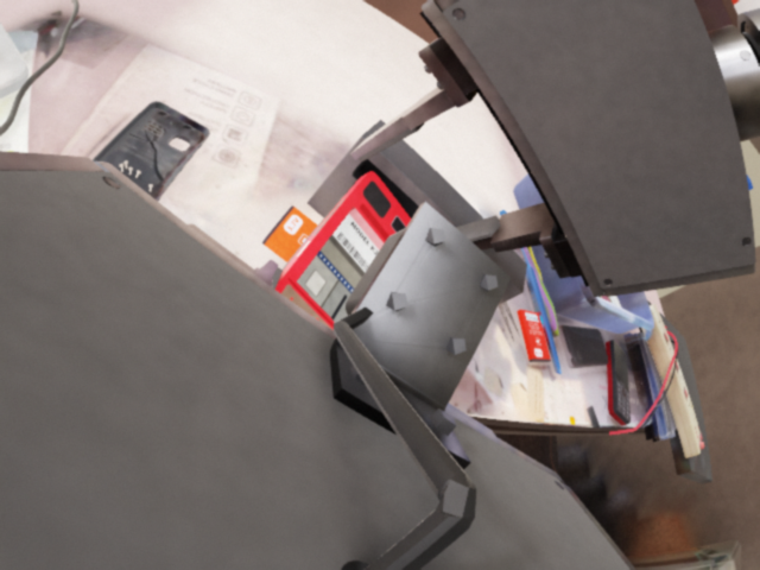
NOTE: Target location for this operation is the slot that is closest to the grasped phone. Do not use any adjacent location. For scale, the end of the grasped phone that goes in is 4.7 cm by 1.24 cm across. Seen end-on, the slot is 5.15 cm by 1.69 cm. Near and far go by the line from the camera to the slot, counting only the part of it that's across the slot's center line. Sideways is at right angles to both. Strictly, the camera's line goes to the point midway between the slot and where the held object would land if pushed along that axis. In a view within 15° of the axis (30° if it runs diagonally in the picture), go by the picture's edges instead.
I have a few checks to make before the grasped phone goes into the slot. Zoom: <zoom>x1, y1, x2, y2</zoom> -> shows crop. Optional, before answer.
<zoom>210, 100, 480, 370</zoom>
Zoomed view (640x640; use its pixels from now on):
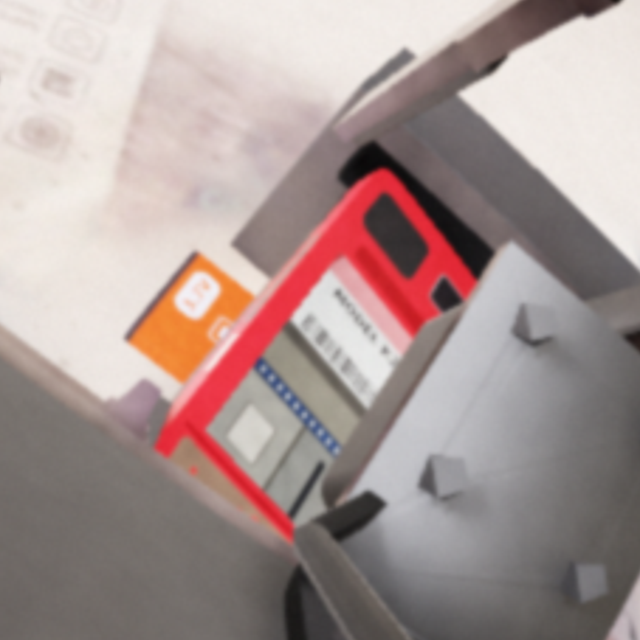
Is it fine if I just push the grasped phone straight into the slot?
Not yet. Turn the grasped phone 12° anticlockwise, as seen from its rear end. Shift the grasped phone 3 mm to the left and 4 mm nearer to the camera. Then guide it straight in.
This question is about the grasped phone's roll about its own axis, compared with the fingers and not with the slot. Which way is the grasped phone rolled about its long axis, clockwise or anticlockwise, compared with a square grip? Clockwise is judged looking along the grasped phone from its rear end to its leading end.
clockwise
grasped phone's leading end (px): [422, 243]
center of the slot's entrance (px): [425, 223]
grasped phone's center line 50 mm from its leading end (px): [344, 358]
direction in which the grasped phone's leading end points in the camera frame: [0.36, -0.66, 0.66]
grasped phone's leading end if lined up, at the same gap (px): [422, 226]
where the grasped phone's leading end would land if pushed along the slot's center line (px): [425, 239]
